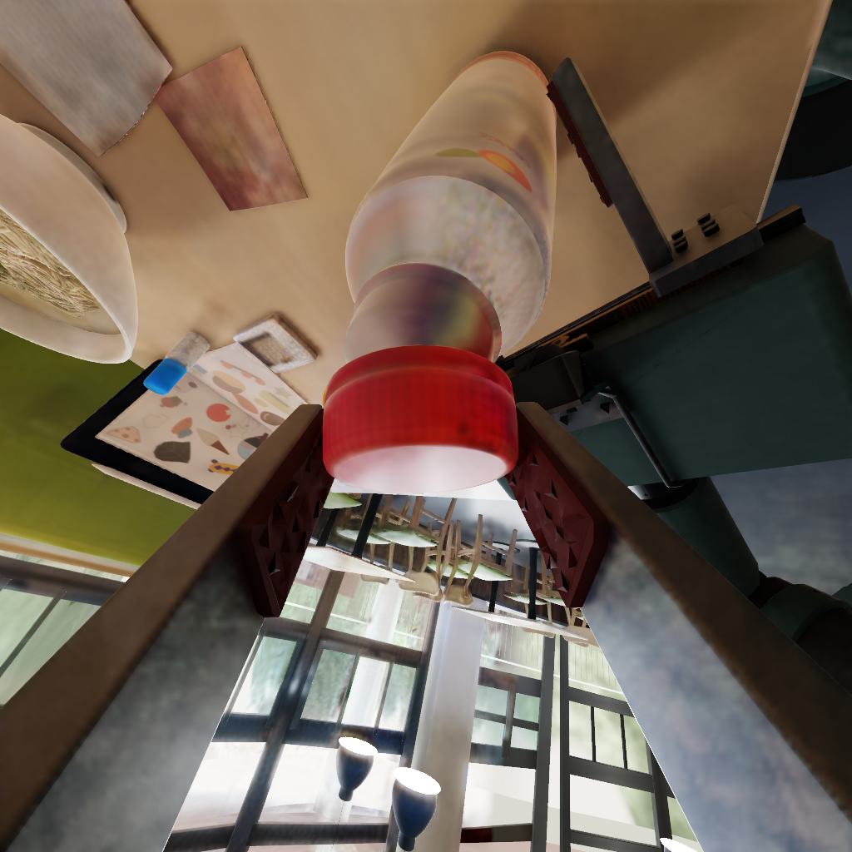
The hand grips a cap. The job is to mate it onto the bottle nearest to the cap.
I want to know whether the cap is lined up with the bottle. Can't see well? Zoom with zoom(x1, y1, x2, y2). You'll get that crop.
zoom(280, 230, 560, 510)
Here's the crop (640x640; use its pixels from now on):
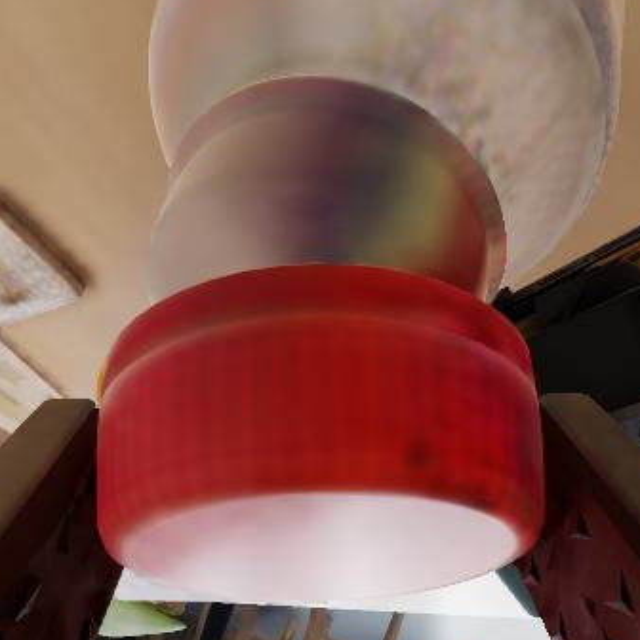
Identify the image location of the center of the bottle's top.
(304, 325)
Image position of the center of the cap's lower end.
(319, 392)
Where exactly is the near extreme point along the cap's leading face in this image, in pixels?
(376, 262)
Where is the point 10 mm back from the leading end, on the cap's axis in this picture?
(321, 485)
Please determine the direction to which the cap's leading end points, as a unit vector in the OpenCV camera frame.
[-0.03, -0.91, 0.41]
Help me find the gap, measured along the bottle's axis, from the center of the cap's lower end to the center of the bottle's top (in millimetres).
8 mm
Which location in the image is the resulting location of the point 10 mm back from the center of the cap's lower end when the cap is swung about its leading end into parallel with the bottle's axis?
(293, 476)
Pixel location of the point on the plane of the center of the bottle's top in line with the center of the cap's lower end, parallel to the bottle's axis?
(338, 331)
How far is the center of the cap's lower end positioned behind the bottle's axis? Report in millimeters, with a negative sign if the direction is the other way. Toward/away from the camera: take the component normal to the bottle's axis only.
-1
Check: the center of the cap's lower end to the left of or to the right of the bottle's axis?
right
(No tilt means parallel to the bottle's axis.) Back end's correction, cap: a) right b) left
b
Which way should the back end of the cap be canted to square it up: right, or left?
It should be canted left.
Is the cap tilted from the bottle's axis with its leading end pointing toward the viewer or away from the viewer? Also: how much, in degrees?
toward, 5 degrees
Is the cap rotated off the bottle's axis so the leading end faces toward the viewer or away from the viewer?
toward
